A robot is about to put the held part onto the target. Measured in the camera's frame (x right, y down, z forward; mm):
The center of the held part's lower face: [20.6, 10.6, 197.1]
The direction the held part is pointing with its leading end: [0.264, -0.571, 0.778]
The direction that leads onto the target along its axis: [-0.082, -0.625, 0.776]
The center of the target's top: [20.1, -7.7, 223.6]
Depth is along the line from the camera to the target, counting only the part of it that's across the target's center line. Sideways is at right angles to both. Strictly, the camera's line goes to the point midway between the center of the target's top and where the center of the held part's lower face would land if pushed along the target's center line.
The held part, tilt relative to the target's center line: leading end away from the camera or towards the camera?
away

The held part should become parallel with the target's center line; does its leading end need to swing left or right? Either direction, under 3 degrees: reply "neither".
left

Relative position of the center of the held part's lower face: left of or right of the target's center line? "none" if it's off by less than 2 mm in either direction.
none

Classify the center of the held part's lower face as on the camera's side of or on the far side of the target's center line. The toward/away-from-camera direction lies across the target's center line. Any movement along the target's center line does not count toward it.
camera's side
